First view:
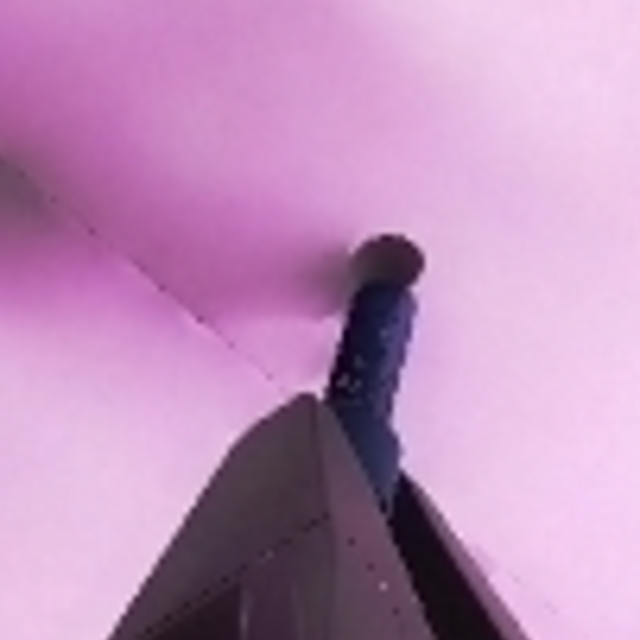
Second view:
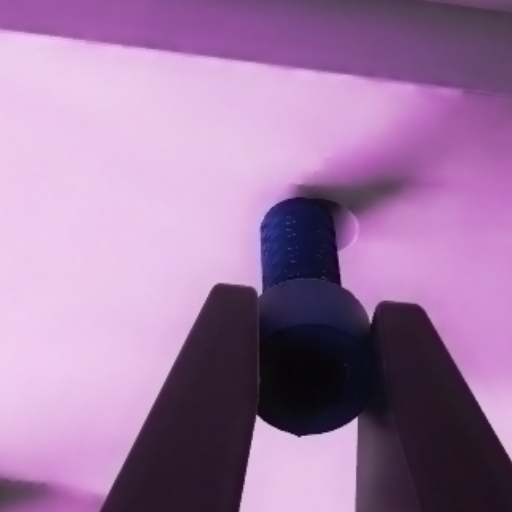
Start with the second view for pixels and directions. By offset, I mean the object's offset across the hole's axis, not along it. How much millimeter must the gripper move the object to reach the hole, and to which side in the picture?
2.1 mm to the right
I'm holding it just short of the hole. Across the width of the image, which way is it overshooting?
To the left.
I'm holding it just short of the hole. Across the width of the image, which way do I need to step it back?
To the right.
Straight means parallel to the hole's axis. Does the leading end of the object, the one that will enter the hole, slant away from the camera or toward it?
away
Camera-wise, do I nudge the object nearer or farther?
farther
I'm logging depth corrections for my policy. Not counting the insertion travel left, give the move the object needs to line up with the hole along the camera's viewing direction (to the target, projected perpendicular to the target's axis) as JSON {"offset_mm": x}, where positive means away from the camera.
{"offset_mm": 2.8}
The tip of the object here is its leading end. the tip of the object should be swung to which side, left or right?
right
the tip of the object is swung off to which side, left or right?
left
